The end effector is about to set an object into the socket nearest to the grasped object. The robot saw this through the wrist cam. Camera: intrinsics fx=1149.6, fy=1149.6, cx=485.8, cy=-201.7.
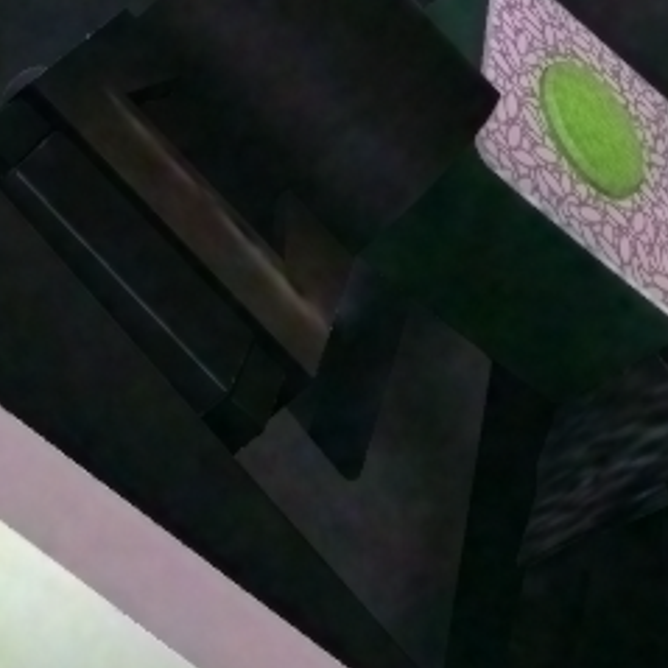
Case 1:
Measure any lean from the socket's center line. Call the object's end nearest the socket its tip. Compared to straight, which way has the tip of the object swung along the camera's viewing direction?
Away from the camera
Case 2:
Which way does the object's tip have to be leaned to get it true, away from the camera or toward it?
Toward
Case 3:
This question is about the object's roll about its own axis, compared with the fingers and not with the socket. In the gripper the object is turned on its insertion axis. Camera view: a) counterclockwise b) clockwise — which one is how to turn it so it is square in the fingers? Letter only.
b
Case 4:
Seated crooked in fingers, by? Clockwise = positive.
-16°
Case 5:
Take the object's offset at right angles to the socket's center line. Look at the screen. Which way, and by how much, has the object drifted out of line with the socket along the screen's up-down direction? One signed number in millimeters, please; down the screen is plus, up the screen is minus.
+5.6 mm
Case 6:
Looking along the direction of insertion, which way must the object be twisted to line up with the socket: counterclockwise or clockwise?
clockwise
